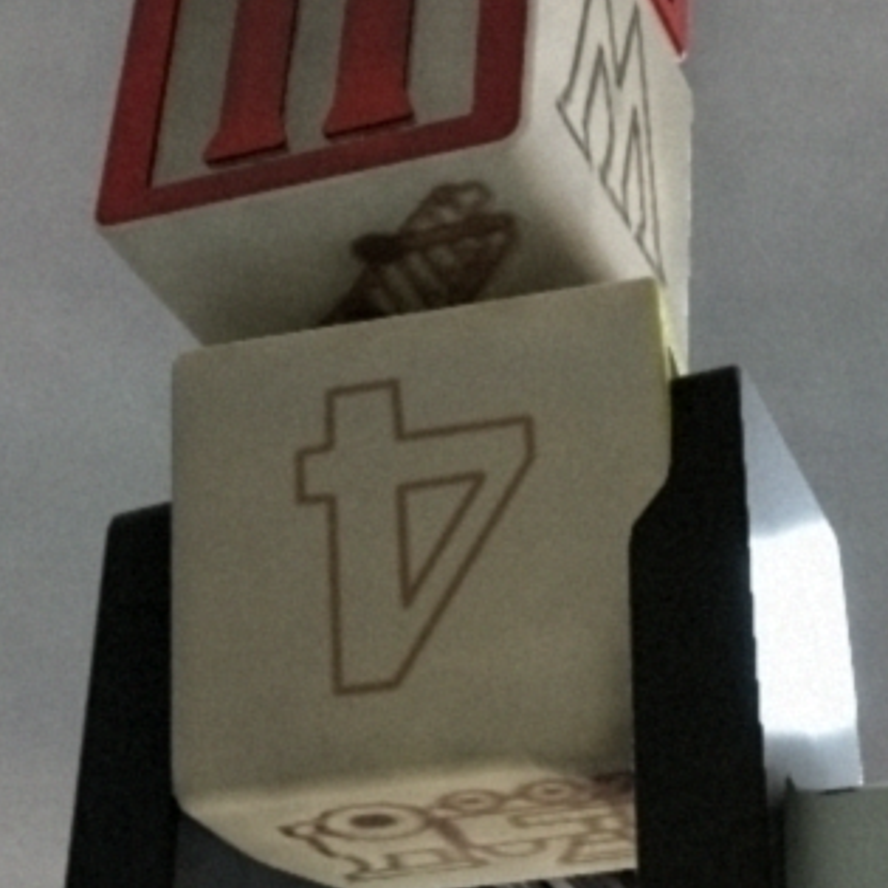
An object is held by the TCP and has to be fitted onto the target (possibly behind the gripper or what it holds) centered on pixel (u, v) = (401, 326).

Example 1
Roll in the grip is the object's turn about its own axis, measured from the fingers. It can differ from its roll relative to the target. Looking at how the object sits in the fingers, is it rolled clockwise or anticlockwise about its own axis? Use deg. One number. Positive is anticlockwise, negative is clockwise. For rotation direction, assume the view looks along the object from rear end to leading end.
-9.9

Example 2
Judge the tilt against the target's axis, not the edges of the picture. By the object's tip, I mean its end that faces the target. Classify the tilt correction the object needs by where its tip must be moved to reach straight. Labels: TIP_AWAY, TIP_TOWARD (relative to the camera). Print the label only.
TIP_AWAY

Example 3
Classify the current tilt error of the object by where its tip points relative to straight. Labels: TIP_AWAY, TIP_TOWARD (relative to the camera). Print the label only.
TIP_TOWARD

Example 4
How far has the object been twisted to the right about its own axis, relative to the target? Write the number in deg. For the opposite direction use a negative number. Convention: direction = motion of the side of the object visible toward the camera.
9.7

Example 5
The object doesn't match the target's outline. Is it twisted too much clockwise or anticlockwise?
clockwise

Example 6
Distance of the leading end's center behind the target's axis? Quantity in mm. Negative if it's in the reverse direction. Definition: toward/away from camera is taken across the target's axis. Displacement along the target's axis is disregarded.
0

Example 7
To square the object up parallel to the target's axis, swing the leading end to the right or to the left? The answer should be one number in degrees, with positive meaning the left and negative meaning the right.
-7.1

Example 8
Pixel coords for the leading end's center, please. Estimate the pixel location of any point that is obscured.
(463, 402)

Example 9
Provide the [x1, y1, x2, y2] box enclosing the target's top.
[84, 139, 688, 473]

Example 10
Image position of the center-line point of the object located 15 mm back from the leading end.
(475, 616)

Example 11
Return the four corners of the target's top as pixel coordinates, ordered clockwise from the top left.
(84, 234), (524, 139), (688, 409), (306, 473)

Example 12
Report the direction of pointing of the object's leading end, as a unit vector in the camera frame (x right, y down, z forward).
[-0.07, -0.92, 0.39]

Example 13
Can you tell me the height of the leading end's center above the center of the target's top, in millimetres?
5

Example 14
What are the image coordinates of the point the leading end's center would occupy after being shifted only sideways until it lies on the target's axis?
(395, 393)

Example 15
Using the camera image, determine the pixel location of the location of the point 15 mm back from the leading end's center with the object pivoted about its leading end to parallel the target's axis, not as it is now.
(447, 606)

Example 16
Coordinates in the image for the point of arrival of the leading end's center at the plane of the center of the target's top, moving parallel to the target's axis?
(468, 335)

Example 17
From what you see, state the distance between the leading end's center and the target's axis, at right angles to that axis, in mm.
4
